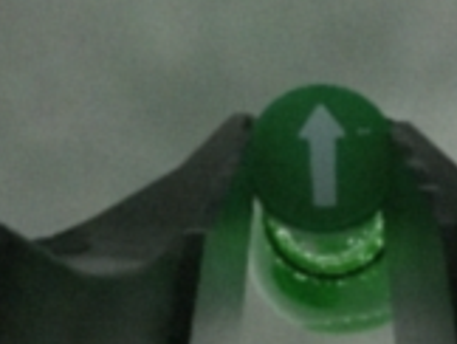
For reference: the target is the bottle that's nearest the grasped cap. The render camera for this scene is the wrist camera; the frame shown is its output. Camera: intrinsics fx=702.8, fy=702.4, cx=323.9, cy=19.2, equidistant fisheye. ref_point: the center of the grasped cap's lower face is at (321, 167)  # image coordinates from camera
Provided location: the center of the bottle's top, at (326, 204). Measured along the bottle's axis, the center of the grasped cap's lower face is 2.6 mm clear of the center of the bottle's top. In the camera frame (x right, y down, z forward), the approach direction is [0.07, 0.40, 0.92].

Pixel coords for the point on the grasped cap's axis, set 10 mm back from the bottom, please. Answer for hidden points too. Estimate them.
(322, 158)
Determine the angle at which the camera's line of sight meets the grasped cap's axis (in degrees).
11
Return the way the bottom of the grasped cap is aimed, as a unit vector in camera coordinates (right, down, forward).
[-0.03, 0.38, 0.92]
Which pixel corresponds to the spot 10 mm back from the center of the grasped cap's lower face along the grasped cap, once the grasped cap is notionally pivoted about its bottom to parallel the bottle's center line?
(317, 157)
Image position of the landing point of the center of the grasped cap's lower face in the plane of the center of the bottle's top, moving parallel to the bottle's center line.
(321, 170)
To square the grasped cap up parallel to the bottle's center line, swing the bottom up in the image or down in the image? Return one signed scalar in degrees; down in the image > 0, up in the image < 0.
1
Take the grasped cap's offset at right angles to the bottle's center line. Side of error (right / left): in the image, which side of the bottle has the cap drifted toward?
Left
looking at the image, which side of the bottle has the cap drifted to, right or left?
left
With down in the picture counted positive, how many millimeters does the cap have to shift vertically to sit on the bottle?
7.3 mm
